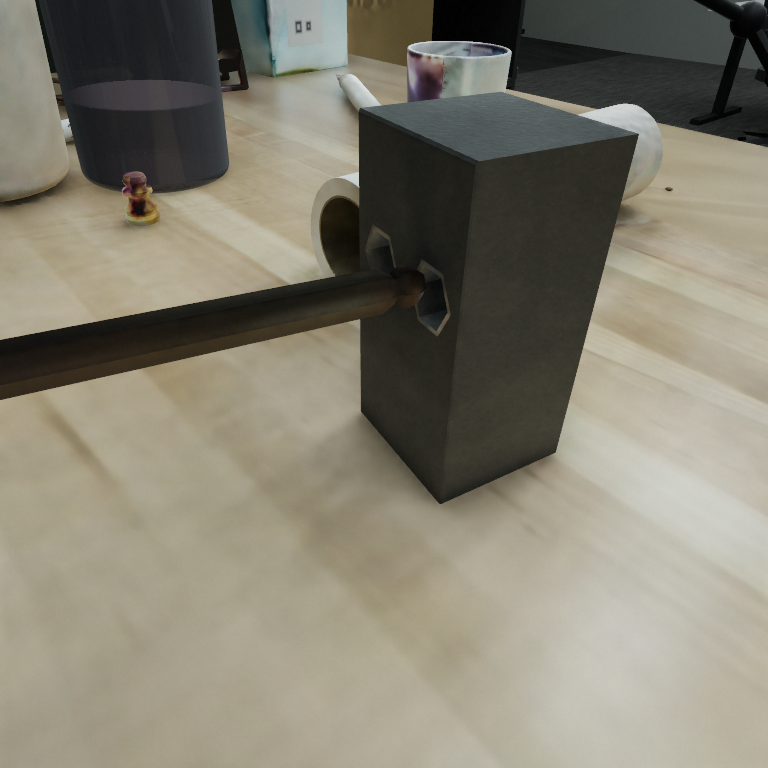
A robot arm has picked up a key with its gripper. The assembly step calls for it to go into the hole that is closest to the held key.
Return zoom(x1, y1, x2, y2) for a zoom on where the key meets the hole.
zoom(260, 190, 470, 400)
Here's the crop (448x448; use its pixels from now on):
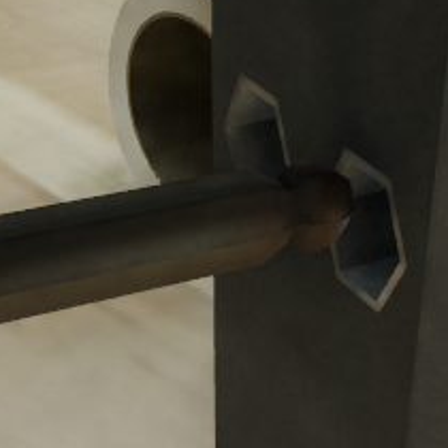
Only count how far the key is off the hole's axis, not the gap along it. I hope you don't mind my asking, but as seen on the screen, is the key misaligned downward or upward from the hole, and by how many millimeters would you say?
Upward, 4 mm
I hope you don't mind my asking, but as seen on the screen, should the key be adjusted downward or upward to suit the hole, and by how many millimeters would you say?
Downward, 4 mm
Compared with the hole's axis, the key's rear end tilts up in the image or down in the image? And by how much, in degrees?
3 deg up
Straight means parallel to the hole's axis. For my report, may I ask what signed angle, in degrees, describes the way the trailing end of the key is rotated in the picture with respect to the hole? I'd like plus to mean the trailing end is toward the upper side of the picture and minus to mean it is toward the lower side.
+3°
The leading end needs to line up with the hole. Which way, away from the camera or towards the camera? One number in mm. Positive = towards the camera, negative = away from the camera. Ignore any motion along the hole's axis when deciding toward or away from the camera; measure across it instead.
-1
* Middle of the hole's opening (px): (362, 231)
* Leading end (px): (340, 199)
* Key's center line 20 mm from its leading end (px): (177, 232)
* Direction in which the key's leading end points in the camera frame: [0.86, -0.25, 0.46]
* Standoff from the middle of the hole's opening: 2 mm
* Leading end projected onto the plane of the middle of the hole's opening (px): (356, 195)
